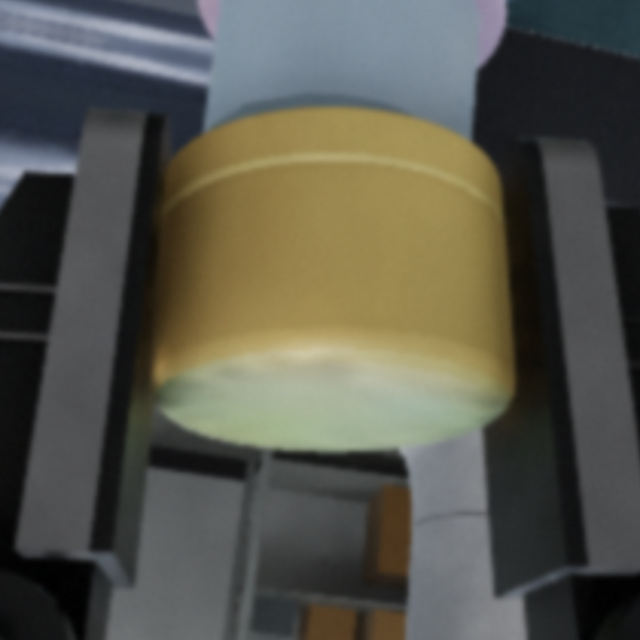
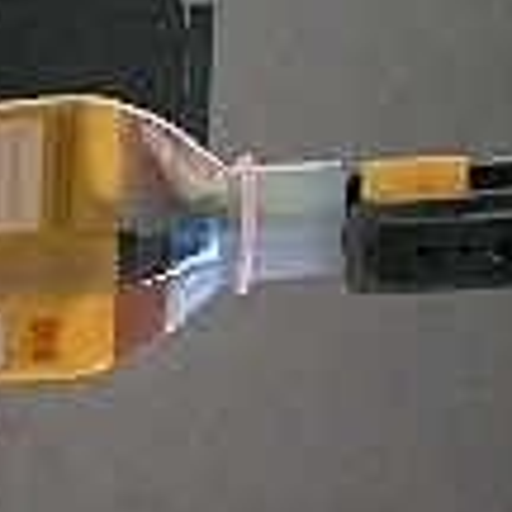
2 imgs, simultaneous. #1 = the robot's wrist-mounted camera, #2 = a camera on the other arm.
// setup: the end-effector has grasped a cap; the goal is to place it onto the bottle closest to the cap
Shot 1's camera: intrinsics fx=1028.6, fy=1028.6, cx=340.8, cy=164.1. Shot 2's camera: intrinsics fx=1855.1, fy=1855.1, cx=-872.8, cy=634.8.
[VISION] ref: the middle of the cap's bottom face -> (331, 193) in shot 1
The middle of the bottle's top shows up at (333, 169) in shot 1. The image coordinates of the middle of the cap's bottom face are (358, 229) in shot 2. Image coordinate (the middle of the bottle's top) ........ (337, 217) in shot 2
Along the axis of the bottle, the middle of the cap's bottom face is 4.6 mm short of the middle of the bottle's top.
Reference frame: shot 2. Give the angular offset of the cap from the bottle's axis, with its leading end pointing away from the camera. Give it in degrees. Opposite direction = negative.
6

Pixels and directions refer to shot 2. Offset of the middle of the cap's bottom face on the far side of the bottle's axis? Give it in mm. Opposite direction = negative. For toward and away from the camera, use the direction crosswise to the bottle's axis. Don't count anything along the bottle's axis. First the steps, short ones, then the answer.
Shot 2: leading end at (358, 229), bottle at (337, 217)
Shot 1: leading end at (331, 193), bottle at (333, 169)
Let g be the gap along the axis, d the offset away from shot 2's camera, and s the offset downward in shot 2
s ≈ 3.3 mm
In shot 2 it looks 4.5 mm out along the axis: 0.99 g - 0.11 d = 4.5
In shot 1 it looks 0.0 mm across the axis (right is positive): -0.97 d + 0.24 s = 0.0
Solving: g = 4.6 mm, d = 0.8 mm
So: 0.8

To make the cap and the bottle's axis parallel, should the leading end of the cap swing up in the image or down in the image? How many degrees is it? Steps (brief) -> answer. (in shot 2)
Leading end at (358, 229)
10 mm back along its center line: (407, 226)
If it were straight, that would be at (406, 226)
The difference has a component of 0.2 px down in the image
At about 4.16 px/mm, that's 0.2 / 4.16 = 0.0 mm
Its tail end leans asin(0.0 / 10) = 0° that way
So: 0 deg

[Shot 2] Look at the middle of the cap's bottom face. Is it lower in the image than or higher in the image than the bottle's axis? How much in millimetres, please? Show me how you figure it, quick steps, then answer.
Leading end at (358, 229), bottle at (337, 217)
Gap along the axis ≈ 4.6 mm
Pushed straight on, it lands at (336, 230)
Its miss has a component of 13.6 px down in the image
Scale that way ≈ 4.1 px/mm
Offset = 13.6 / 4.1 = 3.3 mm
So: Lower, 3.3 mm
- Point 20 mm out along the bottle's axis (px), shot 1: (311, 358)
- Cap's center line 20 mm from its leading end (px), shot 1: (330, 399)
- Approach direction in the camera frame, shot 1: [0.10, -0.86, 0.51]
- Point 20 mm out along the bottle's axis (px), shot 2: (434, 210)
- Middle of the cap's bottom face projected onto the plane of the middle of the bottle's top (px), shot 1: (336, 152)
